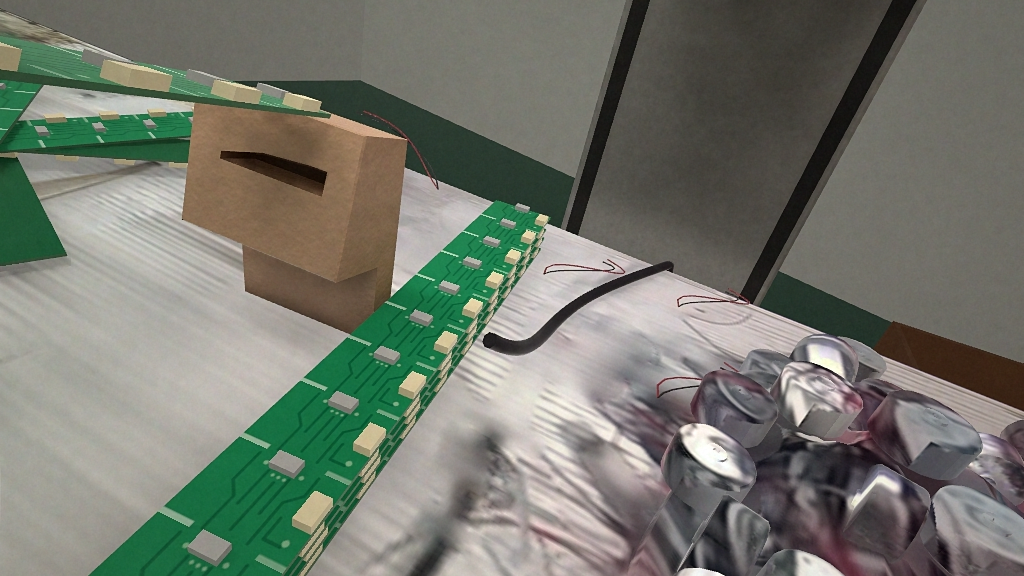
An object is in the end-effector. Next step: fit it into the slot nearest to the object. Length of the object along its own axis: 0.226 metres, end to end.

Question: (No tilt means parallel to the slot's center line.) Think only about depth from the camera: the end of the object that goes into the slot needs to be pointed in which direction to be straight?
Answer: Toward the camera

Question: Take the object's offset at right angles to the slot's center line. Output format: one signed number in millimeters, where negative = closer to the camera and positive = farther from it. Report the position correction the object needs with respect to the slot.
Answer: 5.5

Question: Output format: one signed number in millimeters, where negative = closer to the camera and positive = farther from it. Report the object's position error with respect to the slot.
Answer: -5.5

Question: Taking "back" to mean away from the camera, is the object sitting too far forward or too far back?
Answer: too far forward

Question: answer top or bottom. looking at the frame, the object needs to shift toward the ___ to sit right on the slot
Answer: bottom
